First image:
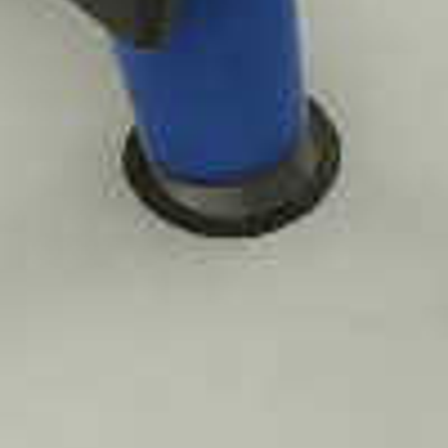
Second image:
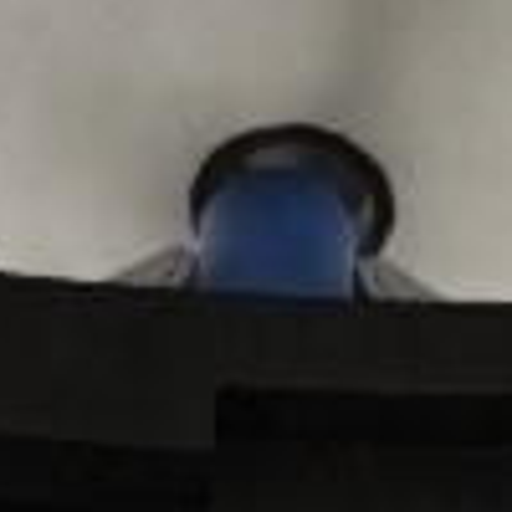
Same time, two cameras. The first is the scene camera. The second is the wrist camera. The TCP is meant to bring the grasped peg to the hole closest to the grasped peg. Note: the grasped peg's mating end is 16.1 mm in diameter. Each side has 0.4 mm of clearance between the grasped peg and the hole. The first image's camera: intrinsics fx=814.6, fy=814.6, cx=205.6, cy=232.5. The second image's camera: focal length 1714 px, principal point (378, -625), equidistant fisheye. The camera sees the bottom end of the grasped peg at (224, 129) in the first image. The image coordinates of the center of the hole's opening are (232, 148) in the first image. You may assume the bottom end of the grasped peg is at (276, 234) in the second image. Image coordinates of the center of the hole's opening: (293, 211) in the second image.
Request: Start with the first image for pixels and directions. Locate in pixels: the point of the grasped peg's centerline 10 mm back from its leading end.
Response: (207, 47)
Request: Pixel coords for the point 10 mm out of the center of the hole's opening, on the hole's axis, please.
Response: (232, 79)
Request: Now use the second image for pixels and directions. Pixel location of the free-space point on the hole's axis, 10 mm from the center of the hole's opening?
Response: (291, 259)
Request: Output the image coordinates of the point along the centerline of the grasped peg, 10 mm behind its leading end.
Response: (274, 270)
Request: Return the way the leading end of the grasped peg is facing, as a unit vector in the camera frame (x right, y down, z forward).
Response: [-0.04, 0.12, 0.99]
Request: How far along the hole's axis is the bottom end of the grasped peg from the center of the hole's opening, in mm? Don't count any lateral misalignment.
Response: 4.7 mm
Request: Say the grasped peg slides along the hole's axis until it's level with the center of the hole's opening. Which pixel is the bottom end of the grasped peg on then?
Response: (278, 212)
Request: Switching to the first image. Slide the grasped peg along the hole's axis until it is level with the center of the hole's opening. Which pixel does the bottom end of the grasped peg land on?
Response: (225, 159)
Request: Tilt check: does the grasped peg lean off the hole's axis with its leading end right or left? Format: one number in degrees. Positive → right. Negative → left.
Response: 8
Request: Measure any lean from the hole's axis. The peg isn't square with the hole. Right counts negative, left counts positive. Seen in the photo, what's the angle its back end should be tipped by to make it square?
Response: -8°
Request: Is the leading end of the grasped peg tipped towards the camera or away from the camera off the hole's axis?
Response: towards
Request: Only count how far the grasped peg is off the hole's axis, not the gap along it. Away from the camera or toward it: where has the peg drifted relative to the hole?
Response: Toward it
